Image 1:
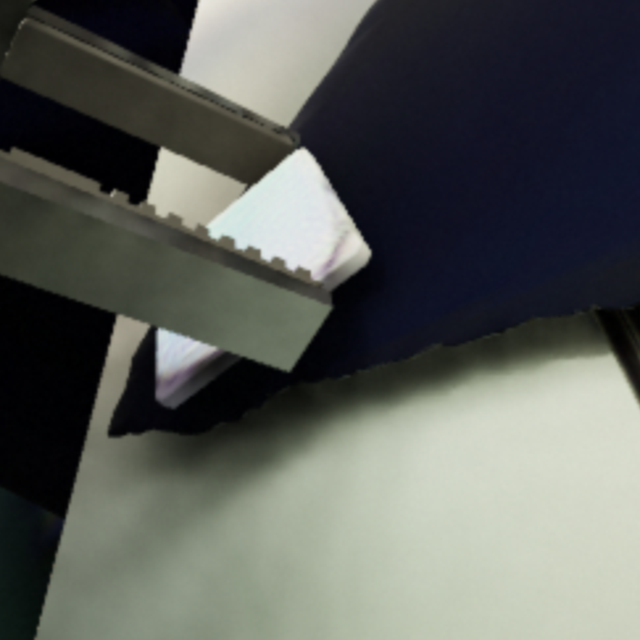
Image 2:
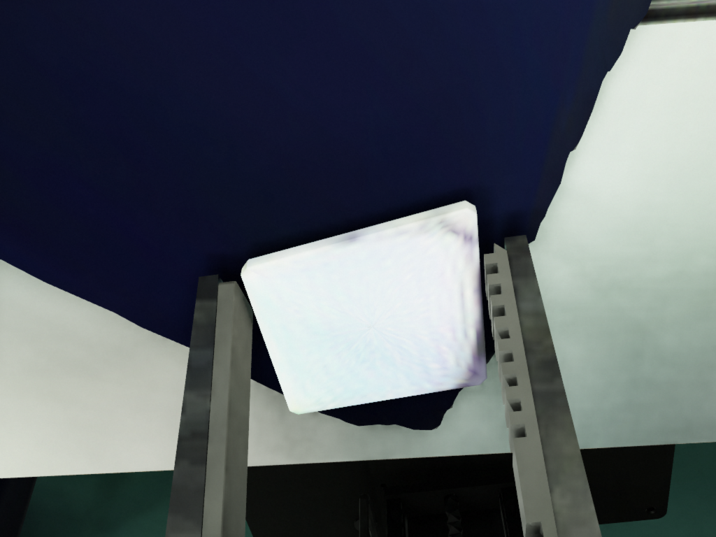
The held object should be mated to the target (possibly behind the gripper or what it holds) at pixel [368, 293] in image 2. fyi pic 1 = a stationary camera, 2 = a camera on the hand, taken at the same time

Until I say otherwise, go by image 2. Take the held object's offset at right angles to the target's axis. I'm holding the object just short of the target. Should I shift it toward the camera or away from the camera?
I should shift it toward the camera.

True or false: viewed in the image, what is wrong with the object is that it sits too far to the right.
True

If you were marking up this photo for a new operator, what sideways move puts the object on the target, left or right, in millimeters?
Left, 1 mm
